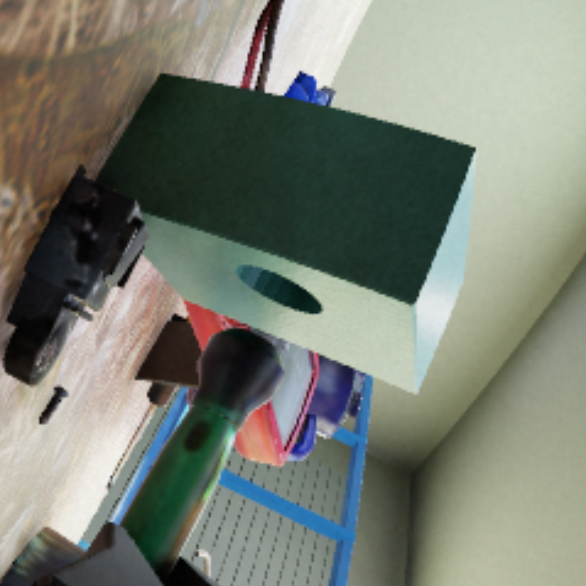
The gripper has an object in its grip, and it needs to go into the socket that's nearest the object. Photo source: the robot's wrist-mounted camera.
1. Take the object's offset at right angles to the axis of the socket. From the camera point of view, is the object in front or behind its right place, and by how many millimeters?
Behind, 13 mm
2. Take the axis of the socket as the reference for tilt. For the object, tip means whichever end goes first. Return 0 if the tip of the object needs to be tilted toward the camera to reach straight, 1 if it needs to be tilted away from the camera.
0
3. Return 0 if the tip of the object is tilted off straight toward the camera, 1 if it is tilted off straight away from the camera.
1
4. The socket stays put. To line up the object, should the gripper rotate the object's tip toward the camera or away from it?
Rotate the tip 6° toward the camera.
